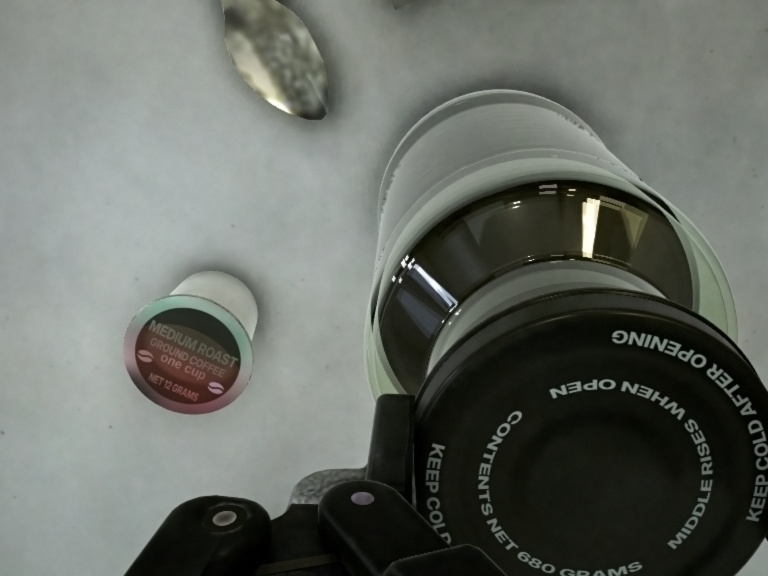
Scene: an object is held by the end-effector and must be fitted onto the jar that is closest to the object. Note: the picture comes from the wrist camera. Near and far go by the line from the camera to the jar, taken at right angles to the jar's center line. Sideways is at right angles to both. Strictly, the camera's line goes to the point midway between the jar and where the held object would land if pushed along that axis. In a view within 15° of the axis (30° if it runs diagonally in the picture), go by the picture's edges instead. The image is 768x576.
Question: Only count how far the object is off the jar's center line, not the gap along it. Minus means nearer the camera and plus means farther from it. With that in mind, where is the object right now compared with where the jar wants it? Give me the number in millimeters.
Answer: -2.9 mm
